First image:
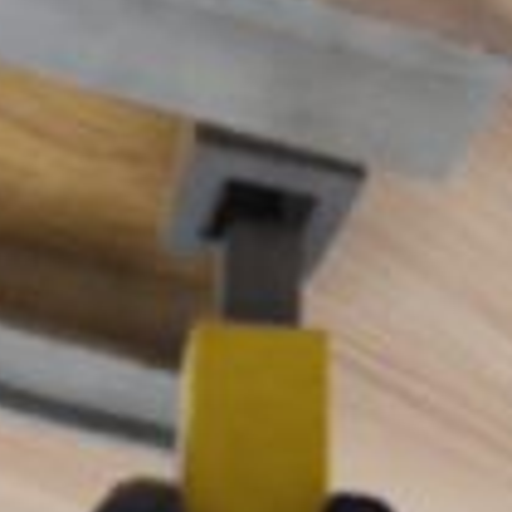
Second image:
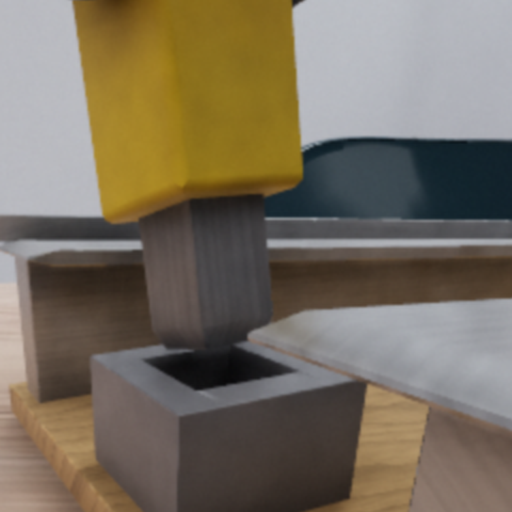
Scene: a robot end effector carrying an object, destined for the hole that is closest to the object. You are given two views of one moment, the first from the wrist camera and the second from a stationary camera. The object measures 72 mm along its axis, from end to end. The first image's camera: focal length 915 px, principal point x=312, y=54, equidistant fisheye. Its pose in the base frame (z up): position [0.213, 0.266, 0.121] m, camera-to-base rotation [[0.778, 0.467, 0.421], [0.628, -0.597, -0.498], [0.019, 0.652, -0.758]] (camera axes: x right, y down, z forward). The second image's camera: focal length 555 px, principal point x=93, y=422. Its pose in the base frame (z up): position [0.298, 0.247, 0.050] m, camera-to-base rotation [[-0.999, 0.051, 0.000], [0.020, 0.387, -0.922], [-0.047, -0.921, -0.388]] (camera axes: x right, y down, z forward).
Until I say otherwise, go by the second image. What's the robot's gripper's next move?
Tilt the object's rear end 8° right and 9° towards the camera, pivoting on its leading end. Twist it 7° clockwise, as seen from its rear end. Shift the object 0.5 mm right. Then slide it straight in.
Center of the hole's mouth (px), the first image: x=257, y=218
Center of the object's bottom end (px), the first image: x=259, y=234
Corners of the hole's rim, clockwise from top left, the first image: x=224, y=179, x=316, y=198, x=287, y=253, x=201, y=236
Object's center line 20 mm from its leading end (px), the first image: x=253, y=352
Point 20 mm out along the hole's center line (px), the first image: x=254, y=321
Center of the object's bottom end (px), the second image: x=213, y=344
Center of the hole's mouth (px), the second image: x=216, y=365
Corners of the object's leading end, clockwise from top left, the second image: x=159, y=350, x=218, y=337, x=269, y=337, x=206, y=351
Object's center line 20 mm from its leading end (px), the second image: x=197, y=193
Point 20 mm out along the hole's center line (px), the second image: x=222, y=215
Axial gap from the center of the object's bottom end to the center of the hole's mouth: 3.1 mm
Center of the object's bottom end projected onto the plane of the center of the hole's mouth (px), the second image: x=212, y=365
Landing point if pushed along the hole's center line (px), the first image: x=259, y=219
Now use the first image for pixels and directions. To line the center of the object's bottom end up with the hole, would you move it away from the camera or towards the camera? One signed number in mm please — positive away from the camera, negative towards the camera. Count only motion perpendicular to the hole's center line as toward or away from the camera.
-0.4
